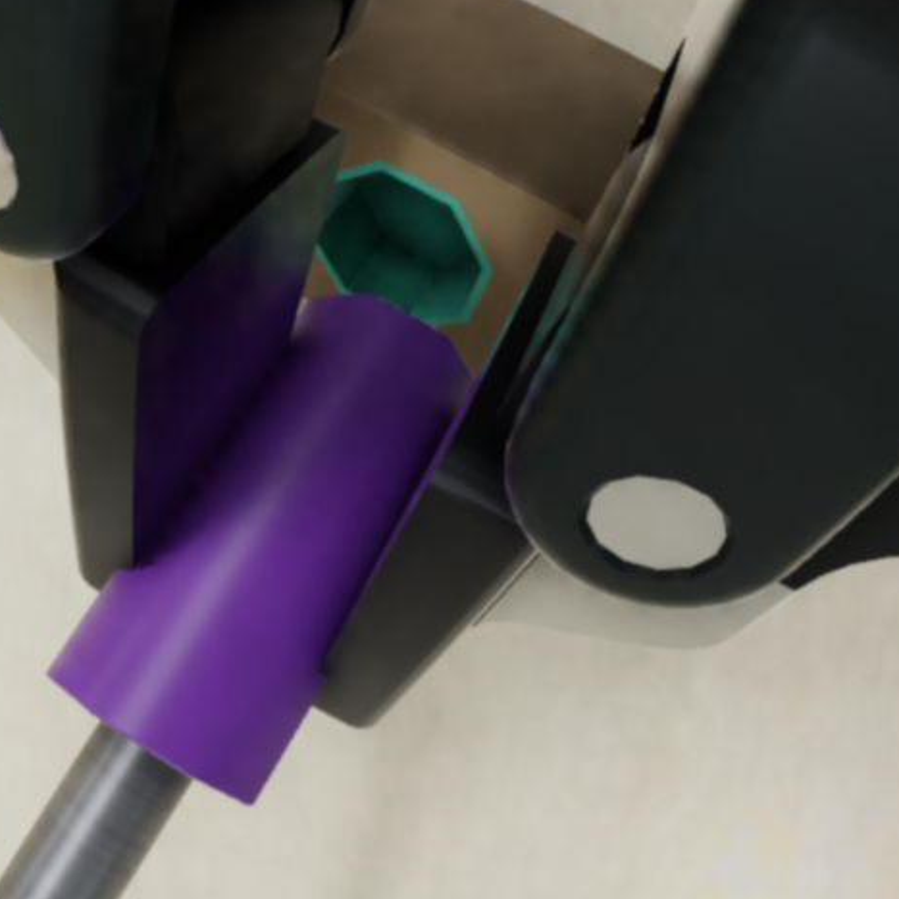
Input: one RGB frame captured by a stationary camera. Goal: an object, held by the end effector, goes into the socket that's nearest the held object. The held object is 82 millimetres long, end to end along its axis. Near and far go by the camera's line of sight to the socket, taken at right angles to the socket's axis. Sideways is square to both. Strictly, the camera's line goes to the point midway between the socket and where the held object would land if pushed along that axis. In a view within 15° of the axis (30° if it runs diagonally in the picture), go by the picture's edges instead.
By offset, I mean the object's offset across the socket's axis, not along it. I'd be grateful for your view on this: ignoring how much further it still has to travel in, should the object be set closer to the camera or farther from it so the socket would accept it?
farther
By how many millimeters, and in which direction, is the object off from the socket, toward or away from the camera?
3.7 mm toward the camera
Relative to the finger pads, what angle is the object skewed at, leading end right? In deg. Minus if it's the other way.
1
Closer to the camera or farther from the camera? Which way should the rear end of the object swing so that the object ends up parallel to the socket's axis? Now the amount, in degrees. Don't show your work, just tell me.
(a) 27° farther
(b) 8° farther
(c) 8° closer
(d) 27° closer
c
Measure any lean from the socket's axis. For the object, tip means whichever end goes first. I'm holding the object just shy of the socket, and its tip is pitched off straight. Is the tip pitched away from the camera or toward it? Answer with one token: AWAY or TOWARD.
TOWARD
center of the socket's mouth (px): (393, 251)
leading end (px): (392, 362)
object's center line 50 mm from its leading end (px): (68, 875)
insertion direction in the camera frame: [0.40, -0.63, 0.66]
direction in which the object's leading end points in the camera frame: [0.44, -0.71, 0.54]
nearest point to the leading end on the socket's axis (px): (324, 344)
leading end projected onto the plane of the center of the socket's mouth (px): (456, 263)
